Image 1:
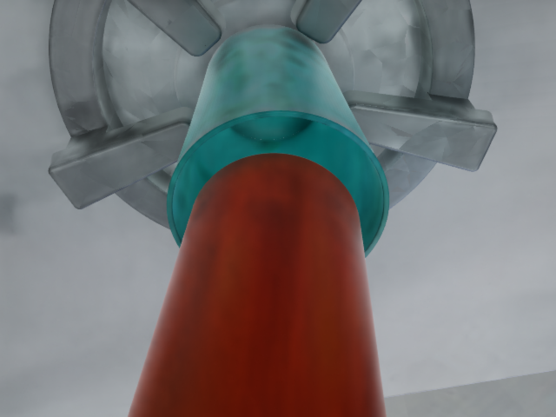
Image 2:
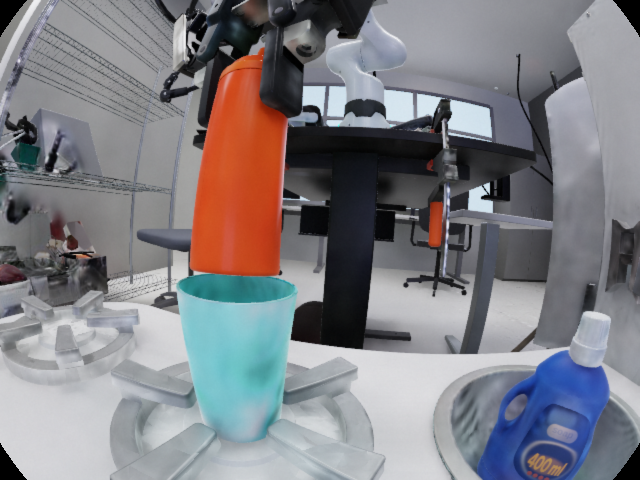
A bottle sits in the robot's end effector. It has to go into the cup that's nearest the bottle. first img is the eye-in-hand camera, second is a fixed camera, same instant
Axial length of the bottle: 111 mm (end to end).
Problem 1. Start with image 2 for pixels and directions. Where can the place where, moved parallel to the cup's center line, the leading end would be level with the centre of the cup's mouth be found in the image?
(234, 284)
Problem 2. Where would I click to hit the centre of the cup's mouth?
(236, 285)
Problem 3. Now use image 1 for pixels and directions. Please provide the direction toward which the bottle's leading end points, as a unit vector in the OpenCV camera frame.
[0.04, -0.46, 0.89]
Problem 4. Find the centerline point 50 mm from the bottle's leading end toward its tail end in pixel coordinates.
(260, 401)
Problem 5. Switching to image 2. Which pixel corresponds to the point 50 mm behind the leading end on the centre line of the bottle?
(246, 153)
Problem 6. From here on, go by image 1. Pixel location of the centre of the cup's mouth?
(278, 212)
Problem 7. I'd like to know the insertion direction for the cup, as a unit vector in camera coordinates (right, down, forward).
[-0.04, -0.57, 0.82]
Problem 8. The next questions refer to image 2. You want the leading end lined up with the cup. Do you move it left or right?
right
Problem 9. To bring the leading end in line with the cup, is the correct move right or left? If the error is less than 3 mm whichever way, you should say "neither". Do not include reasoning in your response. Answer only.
neither
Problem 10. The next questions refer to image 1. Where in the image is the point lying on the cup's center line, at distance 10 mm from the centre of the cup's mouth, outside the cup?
(280, 240)
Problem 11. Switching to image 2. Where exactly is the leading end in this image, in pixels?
(234, 273)
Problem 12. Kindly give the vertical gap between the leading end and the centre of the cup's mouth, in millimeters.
4.8 mm
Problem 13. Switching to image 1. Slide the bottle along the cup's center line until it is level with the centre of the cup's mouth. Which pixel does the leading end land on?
(274, 215)
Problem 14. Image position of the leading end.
(275, 228)
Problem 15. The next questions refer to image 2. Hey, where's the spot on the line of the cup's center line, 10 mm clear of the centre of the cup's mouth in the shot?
(237, 260)
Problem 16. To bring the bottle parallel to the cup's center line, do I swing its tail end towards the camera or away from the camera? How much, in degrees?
towards, 9°
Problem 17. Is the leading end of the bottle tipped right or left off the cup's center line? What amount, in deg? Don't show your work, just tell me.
left, 1°
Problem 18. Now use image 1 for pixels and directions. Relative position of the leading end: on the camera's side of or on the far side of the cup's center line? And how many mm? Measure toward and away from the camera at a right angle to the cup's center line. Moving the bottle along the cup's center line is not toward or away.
far side, 0.6 mm
